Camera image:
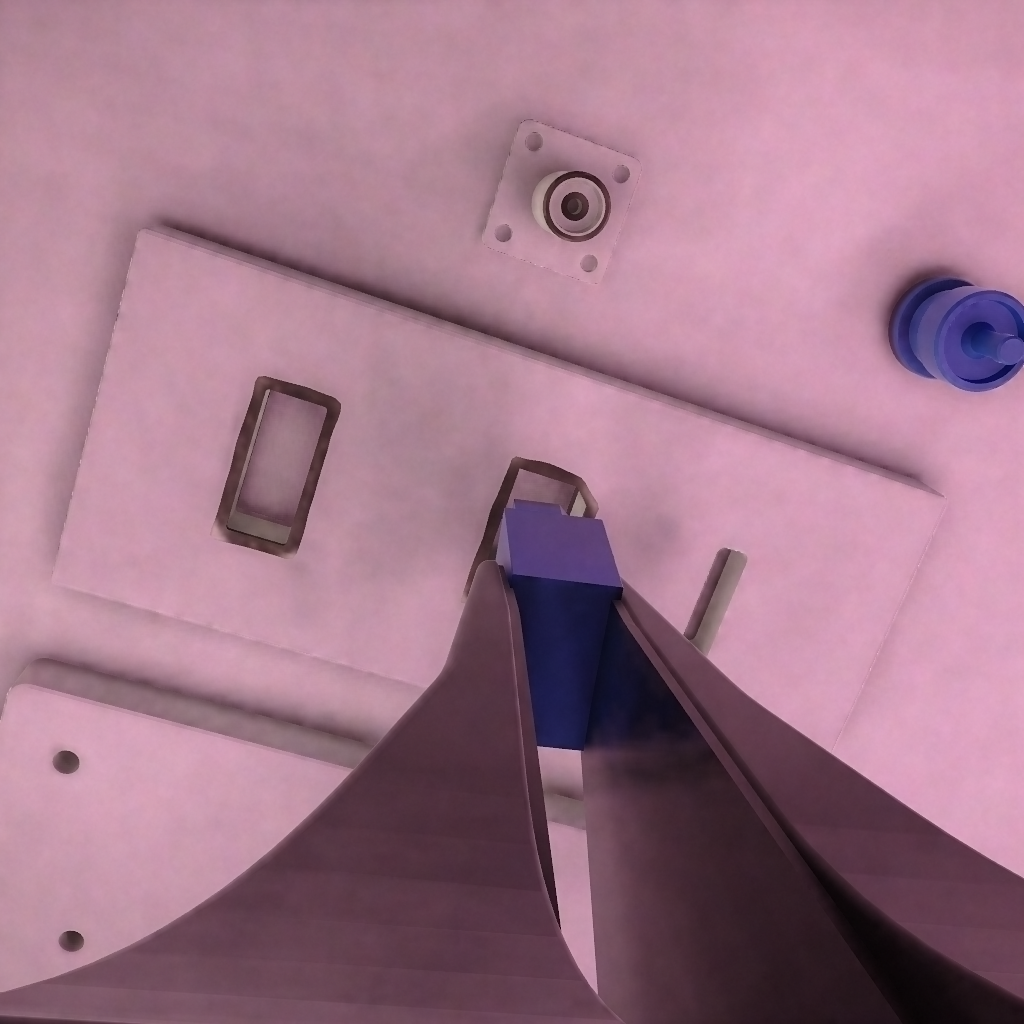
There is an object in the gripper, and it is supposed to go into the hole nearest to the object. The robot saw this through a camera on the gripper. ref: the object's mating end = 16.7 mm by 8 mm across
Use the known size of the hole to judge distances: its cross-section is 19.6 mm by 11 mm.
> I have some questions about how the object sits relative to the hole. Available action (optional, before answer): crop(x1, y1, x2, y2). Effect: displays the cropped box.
crop(330, 380, 720, 770)
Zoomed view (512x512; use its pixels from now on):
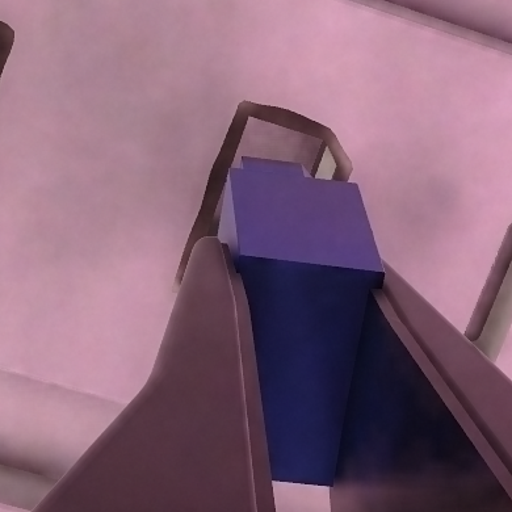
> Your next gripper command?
Swing the object's tail end 3° to the right and 6° toward the viewer, pivoting on its leading end. Turn it 11° clockwise, as seen from its tail end. Move the object 1.8 mm away from the viewer. Then slide it straight in.
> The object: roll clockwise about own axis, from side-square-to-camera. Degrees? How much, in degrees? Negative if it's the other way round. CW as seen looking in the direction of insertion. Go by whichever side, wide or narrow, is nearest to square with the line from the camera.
18
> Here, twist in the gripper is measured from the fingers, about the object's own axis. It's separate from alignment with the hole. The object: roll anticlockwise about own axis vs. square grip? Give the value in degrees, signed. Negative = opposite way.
-1
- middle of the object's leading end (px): x=267, y=237
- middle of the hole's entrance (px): x=266, y=215
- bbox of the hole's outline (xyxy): [192, 118, 335, 302]
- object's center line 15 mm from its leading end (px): x=280, y=310
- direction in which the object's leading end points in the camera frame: [-0.05, -0.40, 0.92]
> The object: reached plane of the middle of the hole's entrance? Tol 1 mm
no
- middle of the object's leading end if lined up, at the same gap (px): x=278, y=252
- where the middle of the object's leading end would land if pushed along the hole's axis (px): x=256, y=201
